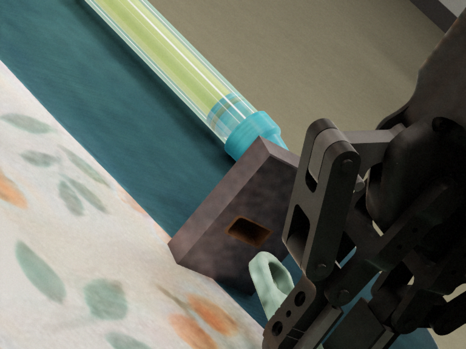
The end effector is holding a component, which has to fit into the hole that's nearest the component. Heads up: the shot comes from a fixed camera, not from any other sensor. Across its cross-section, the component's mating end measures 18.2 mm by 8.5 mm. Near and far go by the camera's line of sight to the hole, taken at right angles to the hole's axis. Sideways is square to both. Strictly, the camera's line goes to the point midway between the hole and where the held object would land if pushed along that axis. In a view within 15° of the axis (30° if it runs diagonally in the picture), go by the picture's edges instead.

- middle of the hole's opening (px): (248, 231)
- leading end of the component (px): (261, 257)
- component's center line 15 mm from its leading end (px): (272, 280)
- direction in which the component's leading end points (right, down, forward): [-0.29, -0.64, 0.71]
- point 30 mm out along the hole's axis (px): (271, 273)
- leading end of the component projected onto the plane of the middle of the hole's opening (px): (248, 232)

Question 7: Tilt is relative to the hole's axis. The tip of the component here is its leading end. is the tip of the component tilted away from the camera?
no

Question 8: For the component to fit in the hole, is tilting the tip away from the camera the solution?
Yes

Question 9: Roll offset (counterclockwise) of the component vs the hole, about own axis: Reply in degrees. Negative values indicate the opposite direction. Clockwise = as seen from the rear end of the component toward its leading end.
+1

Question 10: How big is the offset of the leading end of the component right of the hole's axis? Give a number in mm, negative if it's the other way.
-0.2
